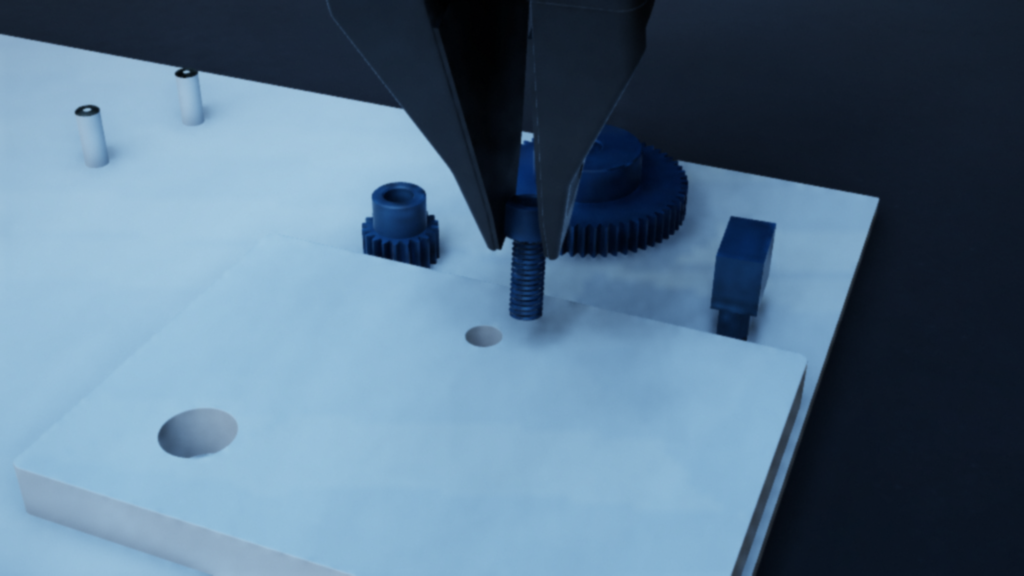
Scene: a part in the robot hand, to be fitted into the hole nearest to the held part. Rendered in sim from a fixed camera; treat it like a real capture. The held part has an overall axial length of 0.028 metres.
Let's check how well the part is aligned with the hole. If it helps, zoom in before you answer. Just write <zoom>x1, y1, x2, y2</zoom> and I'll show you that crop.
<zoom>350, 140, 620, 410</zoom>
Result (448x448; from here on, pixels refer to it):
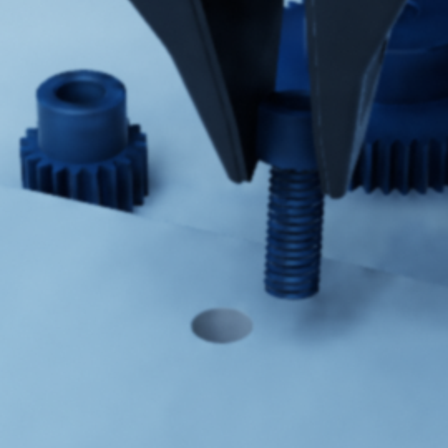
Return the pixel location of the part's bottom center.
[291, 288]
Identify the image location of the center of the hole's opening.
[222, 324]
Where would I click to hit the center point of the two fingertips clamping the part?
[294, 157]
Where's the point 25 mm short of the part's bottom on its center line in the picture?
[300, 123]
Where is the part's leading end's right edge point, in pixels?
[319, 290]
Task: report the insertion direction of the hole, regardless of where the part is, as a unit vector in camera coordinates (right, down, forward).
[-0.01, 0.84, 0.55]
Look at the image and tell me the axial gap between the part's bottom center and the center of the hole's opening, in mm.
9.9 mm
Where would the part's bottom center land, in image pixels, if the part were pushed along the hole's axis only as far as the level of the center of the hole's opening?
[290, 344]
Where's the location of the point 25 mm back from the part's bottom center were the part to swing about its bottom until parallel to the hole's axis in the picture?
[293, 138]
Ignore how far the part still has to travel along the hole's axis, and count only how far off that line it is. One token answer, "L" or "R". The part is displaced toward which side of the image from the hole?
R
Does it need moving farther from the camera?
Yes.
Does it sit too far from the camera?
No.
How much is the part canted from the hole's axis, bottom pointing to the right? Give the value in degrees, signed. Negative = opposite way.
-2
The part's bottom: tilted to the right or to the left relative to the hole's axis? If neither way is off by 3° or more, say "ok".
ok
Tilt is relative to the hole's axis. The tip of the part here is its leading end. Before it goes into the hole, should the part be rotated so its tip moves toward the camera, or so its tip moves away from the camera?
It should be rotated so its tip moves away from the camera.
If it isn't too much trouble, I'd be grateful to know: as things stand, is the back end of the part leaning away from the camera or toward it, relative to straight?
Away
